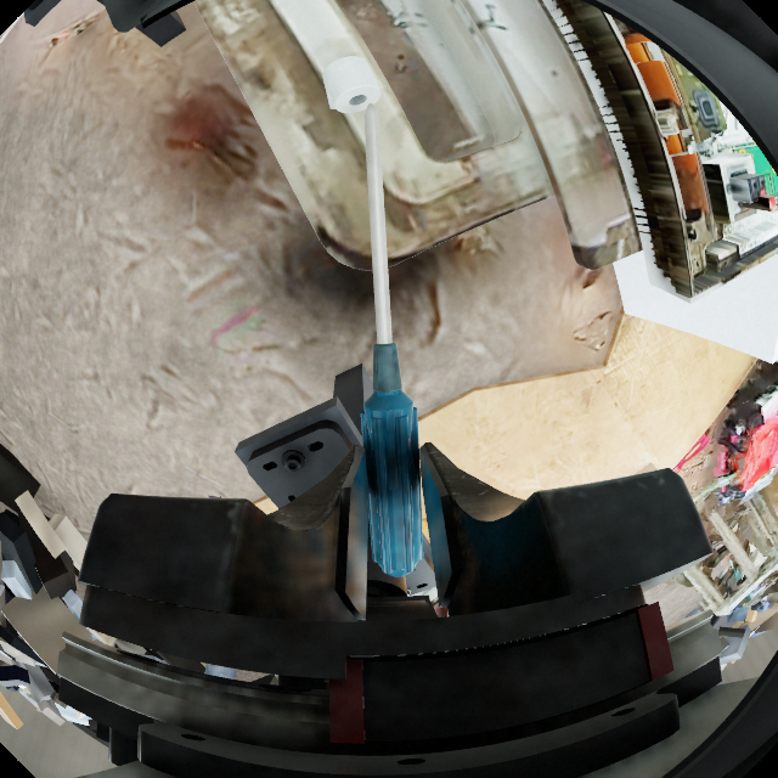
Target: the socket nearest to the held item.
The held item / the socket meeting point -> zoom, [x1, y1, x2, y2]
[320, 90, 450, 220]
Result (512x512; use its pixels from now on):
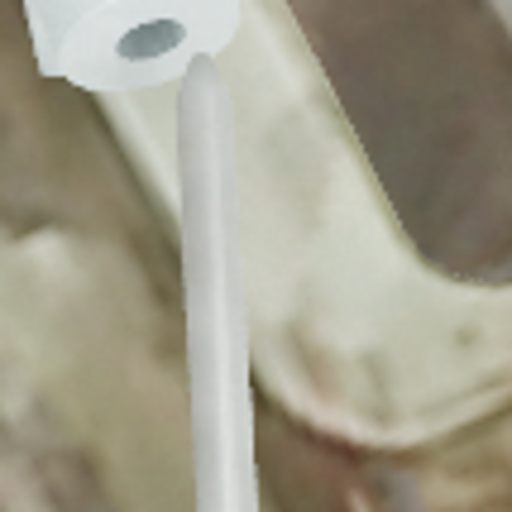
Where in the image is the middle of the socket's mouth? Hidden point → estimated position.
[150, 40]
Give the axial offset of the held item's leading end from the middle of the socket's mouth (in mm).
3.2
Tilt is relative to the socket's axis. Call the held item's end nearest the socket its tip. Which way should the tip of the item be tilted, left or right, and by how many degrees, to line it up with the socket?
Left, 16 degrees
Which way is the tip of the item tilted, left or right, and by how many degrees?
Right, 16 degrees
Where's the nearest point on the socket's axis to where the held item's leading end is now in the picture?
[160, 63]
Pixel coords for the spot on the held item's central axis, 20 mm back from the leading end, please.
[209, 224]
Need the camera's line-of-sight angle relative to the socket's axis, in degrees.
58
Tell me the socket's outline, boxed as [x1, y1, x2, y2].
[115, 19, 186, 60]
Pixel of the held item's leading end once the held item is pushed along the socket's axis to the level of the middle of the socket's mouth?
[190, 29]
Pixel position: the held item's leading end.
[200, 53]
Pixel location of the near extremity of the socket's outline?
[143, 23]
